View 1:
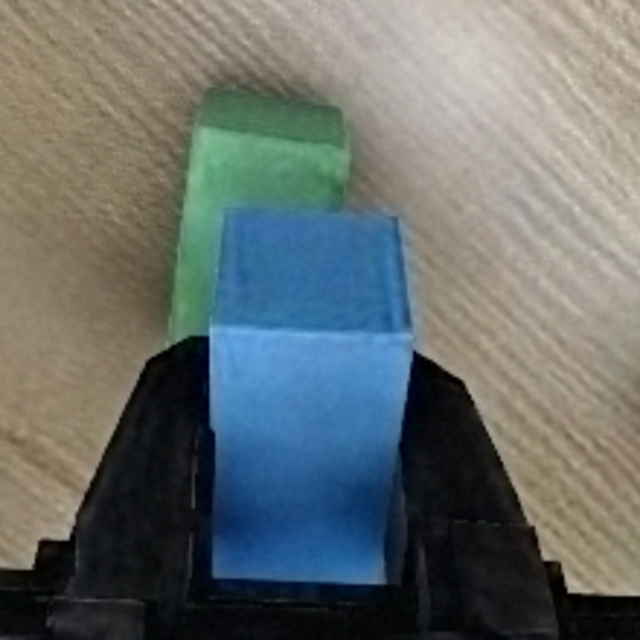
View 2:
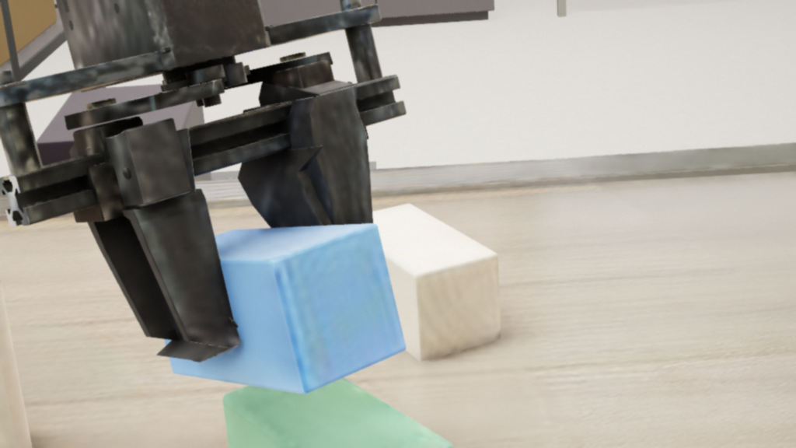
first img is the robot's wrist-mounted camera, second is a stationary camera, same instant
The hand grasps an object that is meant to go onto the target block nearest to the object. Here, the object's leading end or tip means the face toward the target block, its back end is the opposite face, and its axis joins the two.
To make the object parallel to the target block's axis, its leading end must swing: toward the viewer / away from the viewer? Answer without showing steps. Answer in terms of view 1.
Away
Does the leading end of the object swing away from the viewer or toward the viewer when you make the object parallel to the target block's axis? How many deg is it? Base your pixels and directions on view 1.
15 degrees away
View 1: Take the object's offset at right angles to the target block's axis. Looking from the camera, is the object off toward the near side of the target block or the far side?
Far side
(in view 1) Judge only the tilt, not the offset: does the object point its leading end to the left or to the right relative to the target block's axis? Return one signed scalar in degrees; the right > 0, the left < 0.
0
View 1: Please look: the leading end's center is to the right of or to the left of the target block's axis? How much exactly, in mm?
9 mm right
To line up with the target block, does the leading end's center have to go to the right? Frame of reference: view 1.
No
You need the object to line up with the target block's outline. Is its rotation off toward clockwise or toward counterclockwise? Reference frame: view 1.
It's off toward counterclockwise.
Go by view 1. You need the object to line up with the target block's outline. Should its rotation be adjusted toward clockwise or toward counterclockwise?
It should be adjusted toward clockwise.
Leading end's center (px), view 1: [300, 347]
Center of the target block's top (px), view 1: [251, 284]
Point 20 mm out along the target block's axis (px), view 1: [247, 334]
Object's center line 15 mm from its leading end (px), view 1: [300, 412]
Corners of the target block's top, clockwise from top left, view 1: [193, 124], [354, 147], [306, 431], [155, 412]
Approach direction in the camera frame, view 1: [0.00, -0.24, 0.97]
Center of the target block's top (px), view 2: [331, 417]
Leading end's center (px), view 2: [283, 362]
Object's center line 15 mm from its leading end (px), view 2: [267, 300]
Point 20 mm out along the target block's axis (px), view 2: [324, 340]
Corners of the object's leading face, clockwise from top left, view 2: [170, 374], [266, 336], [408, 350], [304, 396]
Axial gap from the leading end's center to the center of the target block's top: 16 mm
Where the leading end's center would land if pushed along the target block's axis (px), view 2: [290, 425]
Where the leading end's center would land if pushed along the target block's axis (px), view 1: [300, 305]
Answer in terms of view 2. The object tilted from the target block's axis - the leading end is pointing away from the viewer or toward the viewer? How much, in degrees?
12 degrees toward
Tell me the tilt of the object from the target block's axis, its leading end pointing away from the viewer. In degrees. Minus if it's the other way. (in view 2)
-12
